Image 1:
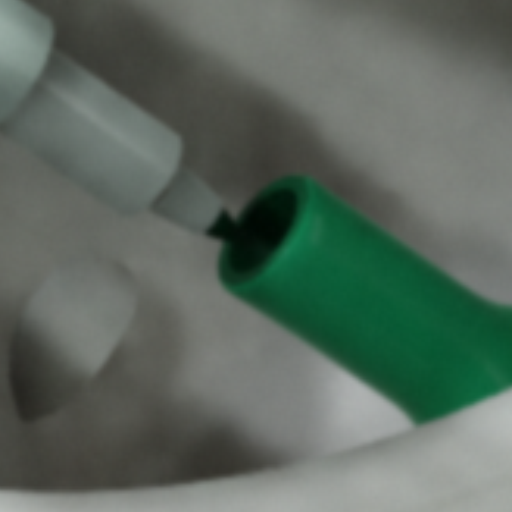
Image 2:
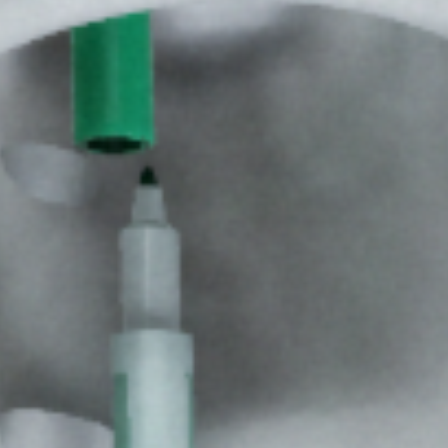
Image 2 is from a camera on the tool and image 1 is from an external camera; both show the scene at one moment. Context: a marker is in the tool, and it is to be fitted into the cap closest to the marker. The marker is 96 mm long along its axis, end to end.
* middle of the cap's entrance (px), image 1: (262, 230)
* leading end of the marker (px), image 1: (237, 238)
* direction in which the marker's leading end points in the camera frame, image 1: [0.82, 0.51, 0.27]
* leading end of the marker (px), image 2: (147, 166)
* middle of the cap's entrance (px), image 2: (114, 144)
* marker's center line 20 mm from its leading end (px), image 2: (151, 324)
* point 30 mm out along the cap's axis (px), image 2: (118, 381)
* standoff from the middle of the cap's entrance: 3.3 mm
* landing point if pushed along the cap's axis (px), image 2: (146, 140)
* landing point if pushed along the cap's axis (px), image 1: (272, 261)

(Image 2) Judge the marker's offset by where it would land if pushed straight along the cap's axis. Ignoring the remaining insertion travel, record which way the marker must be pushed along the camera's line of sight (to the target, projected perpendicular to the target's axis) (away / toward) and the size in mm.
Away, 1.7 mm

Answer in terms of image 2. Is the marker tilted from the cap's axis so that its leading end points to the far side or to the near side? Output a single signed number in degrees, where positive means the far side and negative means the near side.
0

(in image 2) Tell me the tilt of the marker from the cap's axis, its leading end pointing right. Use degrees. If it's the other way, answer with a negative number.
0
